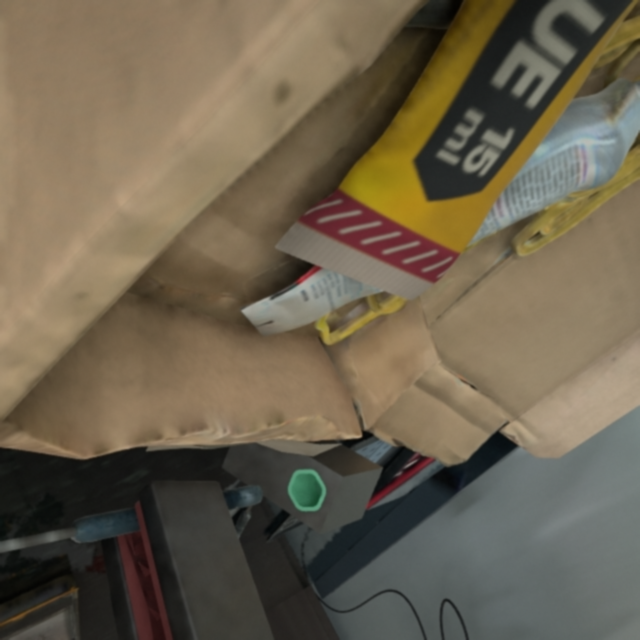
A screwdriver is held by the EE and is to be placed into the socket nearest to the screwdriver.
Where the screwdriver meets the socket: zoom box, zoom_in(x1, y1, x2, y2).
zoom_in(190, 390, 360, 560)
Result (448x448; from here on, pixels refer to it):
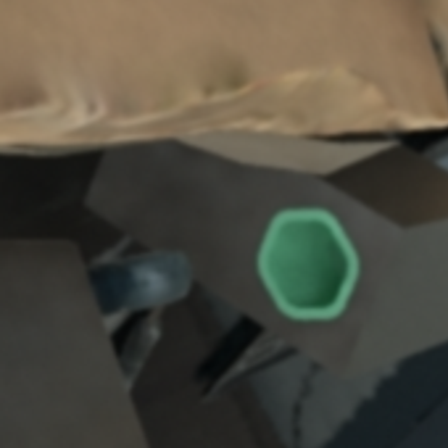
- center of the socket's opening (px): (307, 263)
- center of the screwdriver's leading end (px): (180, 273)
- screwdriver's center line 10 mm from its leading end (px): (109, 288)
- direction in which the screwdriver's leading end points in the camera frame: [0.58, 0.10, 0.81]
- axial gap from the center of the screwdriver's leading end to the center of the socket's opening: 32 mm
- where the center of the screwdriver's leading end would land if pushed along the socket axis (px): (337, 238)
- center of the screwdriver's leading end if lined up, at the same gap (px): (146, 303)
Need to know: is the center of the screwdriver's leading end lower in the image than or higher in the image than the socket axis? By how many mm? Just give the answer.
2 mm higher
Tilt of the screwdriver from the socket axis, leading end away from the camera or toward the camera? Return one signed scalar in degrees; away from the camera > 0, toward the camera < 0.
-6
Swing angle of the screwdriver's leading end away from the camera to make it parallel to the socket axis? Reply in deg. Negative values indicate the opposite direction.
6
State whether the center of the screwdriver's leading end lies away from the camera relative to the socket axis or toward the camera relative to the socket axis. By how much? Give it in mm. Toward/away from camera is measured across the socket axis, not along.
5 mm toward
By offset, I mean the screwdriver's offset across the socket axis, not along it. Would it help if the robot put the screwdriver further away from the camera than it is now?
Yes
